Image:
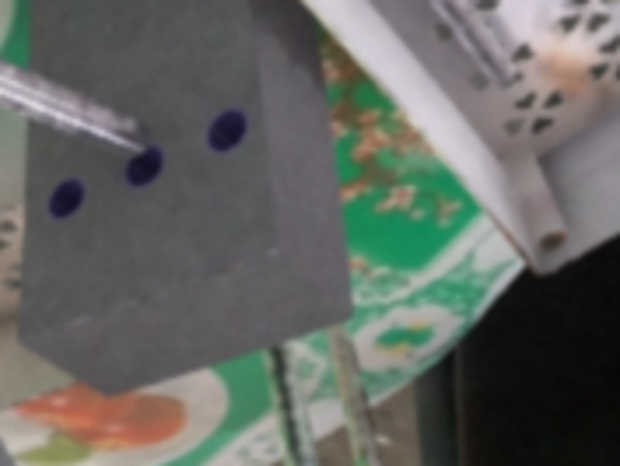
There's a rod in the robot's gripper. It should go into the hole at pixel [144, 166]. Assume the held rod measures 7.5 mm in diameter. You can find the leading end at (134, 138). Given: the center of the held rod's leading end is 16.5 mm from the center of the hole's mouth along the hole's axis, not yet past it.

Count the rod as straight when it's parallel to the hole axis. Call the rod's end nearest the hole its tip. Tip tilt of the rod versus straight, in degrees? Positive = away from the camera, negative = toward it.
+12°
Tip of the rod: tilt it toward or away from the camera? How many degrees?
Toward, 12°
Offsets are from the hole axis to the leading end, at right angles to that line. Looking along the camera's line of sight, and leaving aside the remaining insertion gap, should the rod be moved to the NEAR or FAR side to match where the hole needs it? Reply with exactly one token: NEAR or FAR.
FAR
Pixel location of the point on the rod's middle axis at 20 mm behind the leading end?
(75, 113)
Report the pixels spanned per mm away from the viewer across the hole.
3.3
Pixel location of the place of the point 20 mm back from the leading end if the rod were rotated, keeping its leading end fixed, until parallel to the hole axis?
(73, 88)
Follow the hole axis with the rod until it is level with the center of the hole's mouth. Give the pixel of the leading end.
(178, 175)
